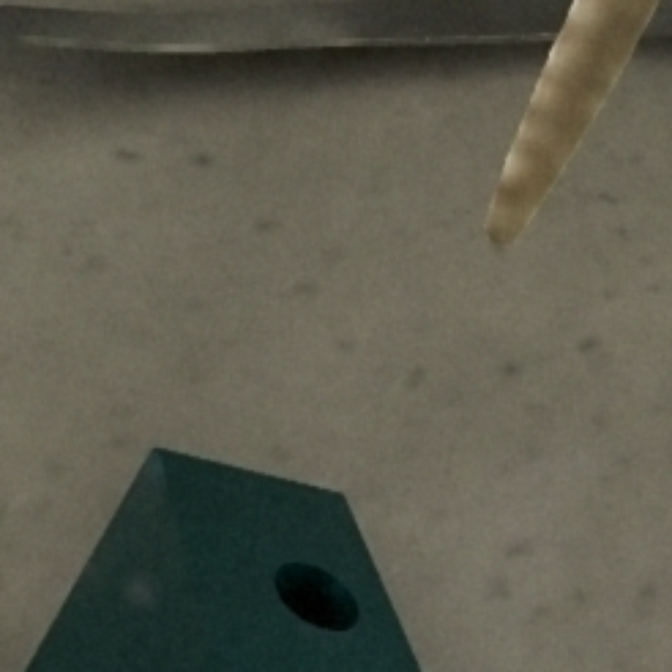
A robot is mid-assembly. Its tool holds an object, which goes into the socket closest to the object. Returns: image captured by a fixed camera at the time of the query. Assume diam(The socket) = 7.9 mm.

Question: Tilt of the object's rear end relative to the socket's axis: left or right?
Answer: left
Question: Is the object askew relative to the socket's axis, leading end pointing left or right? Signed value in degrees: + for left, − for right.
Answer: -5
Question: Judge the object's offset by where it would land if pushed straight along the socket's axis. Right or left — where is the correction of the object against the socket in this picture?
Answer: Right
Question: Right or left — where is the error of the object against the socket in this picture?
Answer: Left
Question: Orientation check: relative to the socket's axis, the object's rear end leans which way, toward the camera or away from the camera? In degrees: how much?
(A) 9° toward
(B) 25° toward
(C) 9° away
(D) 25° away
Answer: A
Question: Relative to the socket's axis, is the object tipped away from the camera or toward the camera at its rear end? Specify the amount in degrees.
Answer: 9° toward
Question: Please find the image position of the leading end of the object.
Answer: [495, 241]
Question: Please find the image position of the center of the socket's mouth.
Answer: [317, 595]
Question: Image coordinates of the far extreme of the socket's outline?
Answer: [330, 573]
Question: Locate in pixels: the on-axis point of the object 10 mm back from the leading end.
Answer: [552, 128]
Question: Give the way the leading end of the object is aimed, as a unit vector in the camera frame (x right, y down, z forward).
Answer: [-0.42, 0.83, 0.38]
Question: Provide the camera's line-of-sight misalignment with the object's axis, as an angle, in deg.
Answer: 68
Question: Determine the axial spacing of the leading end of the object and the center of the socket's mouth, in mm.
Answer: 33.9
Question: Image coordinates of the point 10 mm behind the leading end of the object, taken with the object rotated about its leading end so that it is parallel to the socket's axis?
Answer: [564, 130]
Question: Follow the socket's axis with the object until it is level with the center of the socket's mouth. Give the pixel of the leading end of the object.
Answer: [285, 577]
